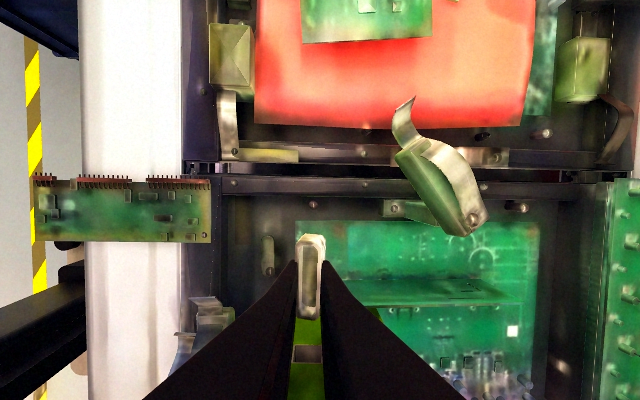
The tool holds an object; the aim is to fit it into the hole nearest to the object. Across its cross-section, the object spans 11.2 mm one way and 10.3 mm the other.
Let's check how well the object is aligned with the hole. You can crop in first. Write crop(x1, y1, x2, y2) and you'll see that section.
crop(200, 210, 390, 400)
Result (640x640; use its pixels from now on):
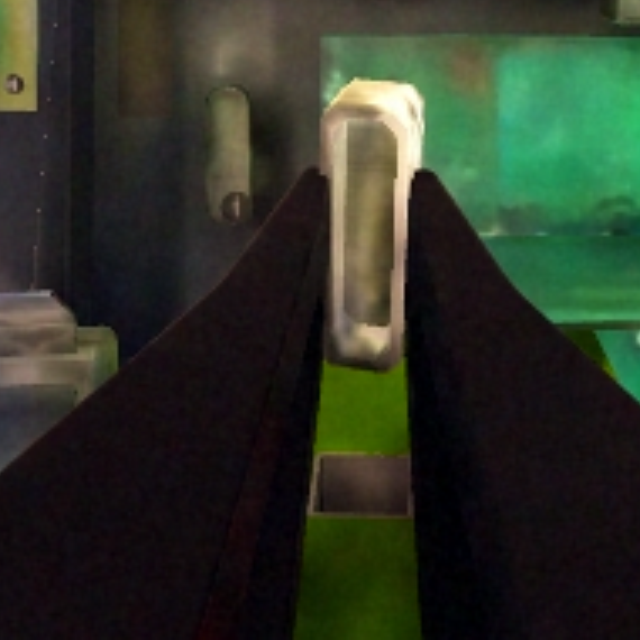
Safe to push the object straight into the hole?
No. Tilt the object's tail end 8.5 deg further from the camera, pivoting on its leading end. Roll it 11.1 deg anticlockwise, as seen from its tail end. Move the object 4.2 mm nearer to the camera. Then push it straight in.
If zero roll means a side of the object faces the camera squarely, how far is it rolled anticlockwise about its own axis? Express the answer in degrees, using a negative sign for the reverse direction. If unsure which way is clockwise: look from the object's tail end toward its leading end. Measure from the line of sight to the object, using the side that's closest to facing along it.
-12.0
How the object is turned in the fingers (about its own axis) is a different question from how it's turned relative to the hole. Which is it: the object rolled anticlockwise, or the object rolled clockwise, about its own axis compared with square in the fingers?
Clockwise
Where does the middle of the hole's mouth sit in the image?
(364, 483)
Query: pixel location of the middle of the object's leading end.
(366, 345)
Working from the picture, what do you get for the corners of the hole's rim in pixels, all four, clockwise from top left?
(320, 455), (411, 456), (413, 514), (312, 513)
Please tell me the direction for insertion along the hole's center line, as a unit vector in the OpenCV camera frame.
[-0.02, 1.00, 0.05]
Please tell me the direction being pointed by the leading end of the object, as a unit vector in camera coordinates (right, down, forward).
[-0.04, 0.98, 0.20]
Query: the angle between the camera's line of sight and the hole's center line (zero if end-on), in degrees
56.1 deg
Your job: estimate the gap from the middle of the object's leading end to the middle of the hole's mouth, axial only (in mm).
16.3 mm
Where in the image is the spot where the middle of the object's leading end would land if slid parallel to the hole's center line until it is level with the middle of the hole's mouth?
(364, 463)
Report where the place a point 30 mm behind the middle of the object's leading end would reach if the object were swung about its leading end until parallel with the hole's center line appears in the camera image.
(371, 124)
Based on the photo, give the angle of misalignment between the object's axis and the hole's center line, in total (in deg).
8.5 deg
